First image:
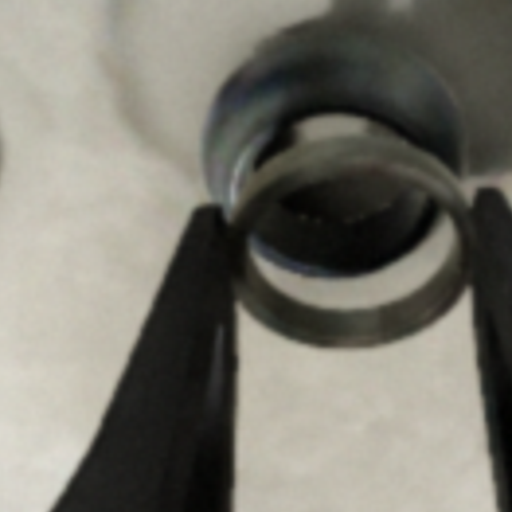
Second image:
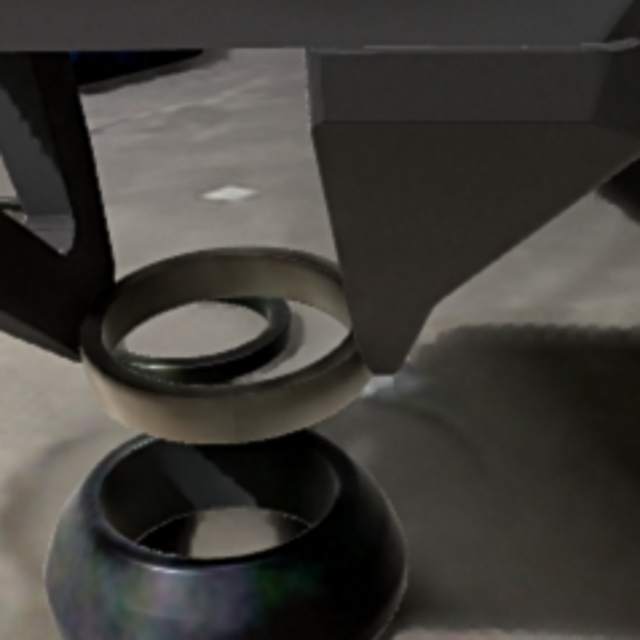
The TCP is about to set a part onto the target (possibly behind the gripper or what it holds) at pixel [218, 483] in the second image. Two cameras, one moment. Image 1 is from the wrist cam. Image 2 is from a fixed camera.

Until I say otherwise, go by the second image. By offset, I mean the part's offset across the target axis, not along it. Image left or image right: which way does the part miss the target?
Image right
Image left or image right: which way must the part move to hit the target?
Image left
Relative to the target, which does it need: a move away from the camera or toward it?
toward
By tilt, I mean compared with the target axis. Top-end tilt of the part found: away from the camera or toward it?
The top end is tilted 4° toward the camera.
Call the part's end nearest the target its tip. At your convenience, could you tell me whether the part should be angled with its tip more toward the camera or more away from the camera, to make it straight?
Toward
